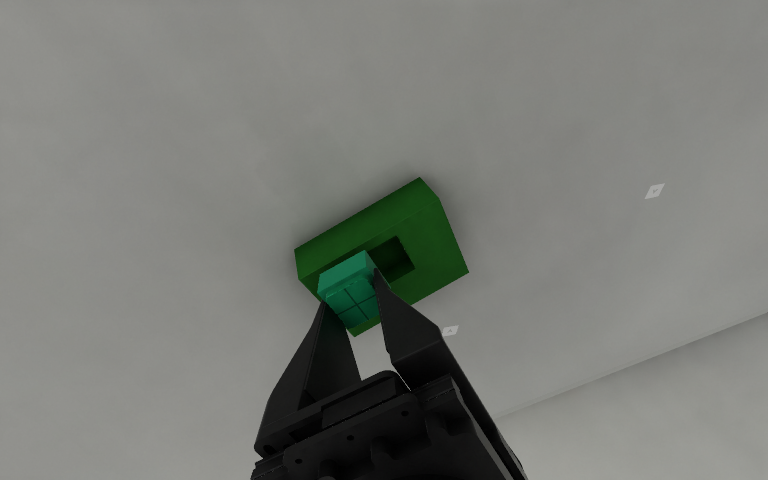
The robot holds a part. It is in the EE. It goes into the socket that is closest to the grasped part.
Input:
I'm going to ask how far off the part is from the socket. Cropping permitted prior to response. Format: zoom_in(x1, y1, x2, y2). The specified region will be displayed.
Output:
zoom_in(260, 190, 470, 400)
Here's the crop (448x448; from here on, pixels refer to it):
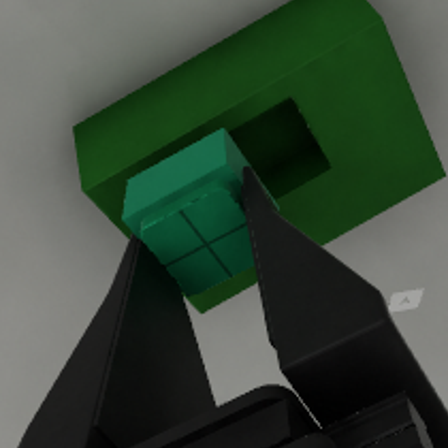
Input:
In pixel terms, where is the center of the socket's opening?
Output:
(264, 161)
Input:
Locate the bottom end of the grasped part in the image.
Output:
(204, 193)
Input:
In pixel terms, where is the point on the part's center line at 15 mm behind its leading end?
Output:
(205, 224)
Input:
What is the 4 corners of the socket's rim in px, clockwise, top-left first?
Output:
(189, 154), (291, 95), (332, 167), (239, 220)
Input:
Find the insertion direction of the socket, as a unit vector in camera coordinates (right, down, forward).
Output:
[-0.29, -0.56, 0.77]
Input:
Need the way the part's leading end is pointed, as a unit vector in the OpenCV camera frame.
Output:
[-0.09, -0.45, 0.89]
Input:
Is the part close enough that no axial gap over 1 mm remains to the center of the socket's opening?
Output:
no
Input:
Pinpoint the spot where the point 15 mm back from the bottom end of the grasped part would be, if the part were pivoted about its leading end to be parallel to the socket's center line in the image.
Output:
(217, 229)
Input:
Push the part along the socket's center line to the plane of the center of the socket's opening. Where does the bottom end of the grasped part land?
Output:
(196, 169)
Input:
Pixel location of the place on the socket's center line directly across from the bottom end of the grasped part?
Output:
(274, 184)
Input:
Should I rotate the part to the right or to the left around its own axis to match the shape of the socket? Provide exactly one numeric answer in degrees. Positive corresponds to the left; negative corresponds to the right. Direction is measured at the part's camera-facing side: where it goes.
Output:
-2.7
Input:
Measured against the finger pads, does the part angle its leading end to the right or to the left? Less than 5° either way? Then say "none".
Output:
none
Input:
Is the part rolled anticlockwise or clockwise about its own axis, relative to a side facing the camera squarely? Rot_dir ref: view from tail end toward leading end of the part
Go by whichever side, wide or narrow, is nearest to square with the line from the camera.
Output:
anticlockwise
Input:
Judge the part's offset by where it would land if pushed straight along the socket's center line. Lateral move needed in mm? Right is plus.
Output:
20 mm
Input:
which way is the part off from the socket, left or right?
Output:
left
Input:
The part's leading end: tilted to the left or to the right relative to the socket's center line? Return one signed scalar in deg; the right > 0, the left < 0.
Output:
8.6
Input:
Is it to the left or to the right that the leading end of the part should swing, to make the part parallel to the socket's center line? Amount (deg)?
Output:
8.6° left
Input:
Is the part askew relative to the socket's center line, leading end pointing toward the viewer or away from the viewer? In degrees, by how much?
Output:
12.1° away
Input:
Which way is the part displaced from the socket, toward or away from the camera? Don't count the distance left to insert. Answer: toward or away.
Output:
toward
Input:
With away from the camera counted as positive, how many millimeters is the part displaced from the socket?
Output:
-8 mm
